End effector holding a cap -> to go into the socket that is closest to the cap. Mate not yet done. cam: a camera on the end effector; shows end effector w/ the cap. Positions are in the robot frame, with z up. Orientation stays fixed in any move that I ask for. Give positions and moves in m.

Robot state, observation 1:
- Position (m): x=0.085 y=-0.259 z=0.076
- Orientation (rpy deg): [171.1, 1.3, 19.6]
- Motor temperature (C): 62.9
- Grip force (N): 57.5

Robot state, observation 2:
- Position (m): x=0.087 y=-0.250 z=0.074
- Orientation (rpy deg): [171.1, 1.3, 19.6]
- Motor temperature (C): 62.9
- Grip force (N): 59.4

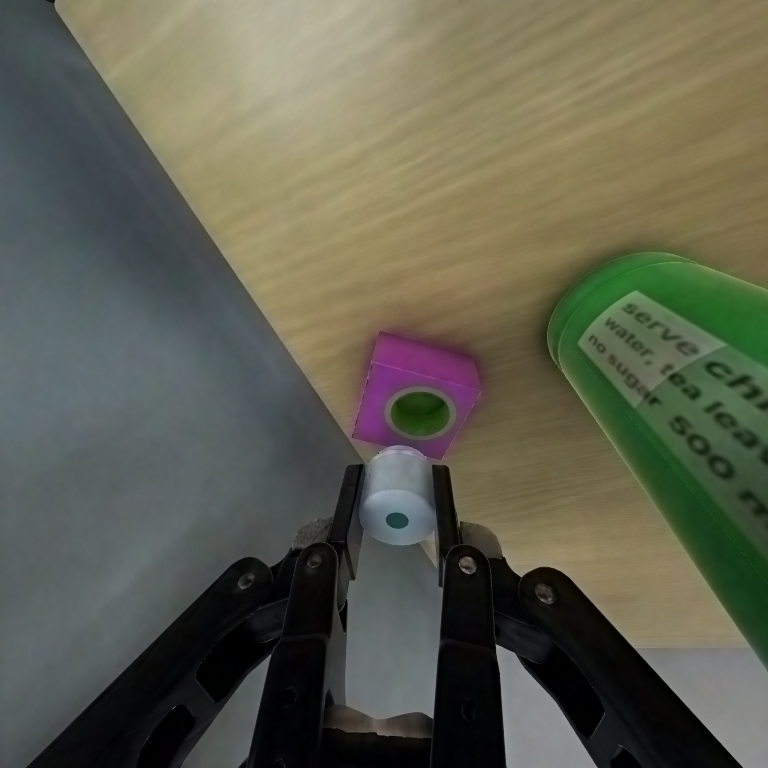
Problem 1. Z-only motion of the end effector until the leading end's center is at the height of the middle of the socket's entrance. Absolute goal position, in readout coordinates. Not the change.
x=0.087 y=-0.250 z=0.042
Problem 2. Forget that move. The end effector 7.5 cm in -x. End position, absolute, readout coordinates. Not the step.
x=0.012 y=-0.250 z=0.074
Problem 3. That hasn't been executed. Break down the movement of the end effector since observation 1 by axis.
x=0.002 y=0.009 z=-0.002
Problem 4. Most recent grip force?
59.4 N
